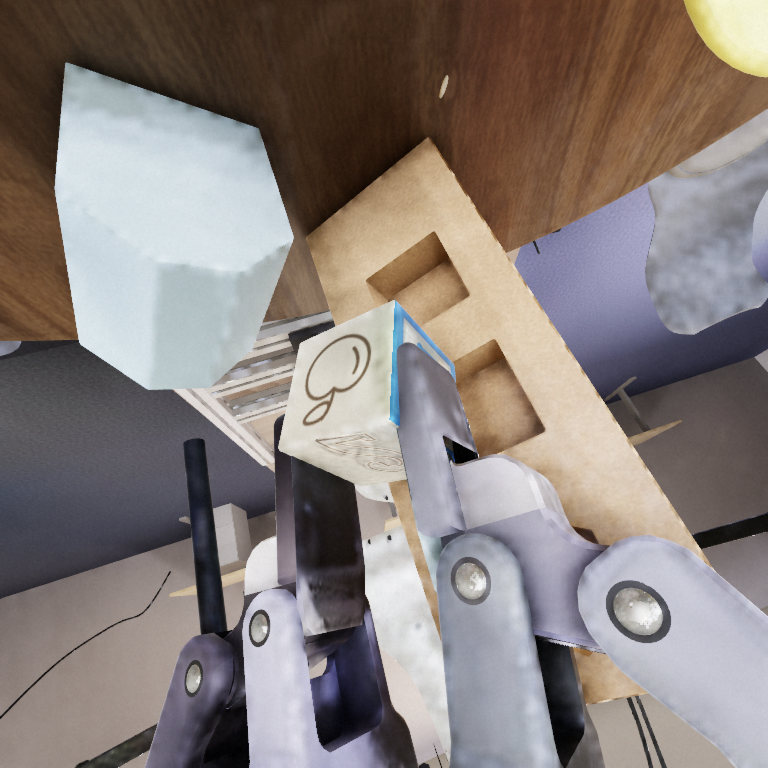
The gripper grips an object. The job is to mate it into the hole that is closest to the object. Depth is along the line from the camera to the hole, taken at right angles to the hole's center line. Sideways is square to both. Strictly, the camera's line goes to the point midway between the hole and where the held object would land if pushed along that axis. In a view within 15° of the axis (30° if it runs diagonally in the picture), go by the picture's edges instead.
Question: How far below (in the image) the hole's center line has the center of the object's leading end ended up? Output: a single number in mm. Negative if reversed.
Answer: 12.4
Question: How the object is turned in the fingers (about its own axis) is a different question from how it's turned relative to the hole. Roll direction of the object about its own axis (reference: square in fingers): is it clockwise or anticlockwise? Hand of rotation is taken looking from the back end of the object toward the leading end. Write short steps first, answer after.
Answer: Across its leading end, its midline runs from (407, 480) to (408, 379)
Square in the fingers, that would run from (416, 477) to (401, 382)
So it's rolled about 10° clockwise
Final answer: Clockwise
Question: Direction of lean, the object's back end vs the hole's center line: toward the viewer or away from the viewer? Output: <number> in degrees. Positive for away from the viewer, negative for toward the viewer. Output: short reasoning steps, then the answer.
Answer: Leading end at (408, 426)
20 mm back along its center line: (362, 393)
If it were straight, that would be at (369, 412)
The difference has a component of 15.7 px away from the viewer
At about 3.6 px/mm, that's 15.7 / 3.6 = 4.4 mm
Its back end leans asin(4.4 / 20) = 13° that way, so its leading end points toward the viewer
Final answer: 13
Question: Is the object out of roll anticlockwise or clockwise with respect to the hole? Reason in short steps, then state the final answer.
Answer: Across its leading end, its midline runs from (407, 480) to (408, 379)
Matched to the hole, that would run from (421, 475) to (397, 384)
So it's rolled about 15° clockwise
Final answer: Clockwise
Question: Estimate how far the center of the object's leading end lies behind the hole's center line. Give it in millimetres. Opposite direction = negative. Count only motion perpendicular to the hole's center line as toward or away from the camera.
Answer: 6.9
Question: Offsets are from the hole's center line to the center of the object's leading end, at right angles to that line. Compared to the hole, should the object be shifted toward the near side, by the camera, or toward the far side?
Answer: Toward the near side, 6.9 mm.
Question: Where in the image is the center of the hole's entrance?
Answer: (470, 406)
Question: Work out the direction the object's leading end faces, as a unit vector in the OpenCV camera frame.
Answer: [0.57, 0.46, 0.68]
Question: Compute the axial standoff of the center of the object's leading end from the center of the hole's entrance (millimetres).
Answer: 17.1 mm
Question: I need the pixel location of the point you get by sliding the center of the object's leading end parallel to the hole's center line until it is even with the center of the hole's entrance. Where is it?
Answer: (432, 434)
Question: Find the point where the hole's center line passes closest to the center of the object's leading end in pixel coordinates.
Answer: (450, 393)
